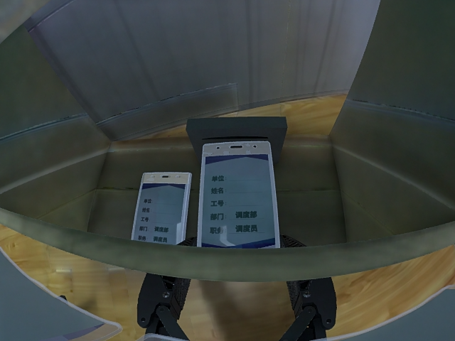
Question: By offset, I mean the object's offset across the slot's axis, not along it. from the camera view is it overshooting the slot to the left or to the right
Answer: to the right
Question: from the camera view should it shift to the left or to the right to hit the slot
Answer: to the left
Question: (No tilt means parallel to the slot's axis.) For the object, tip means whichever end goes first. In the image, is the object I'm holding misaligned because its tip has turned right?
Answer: No
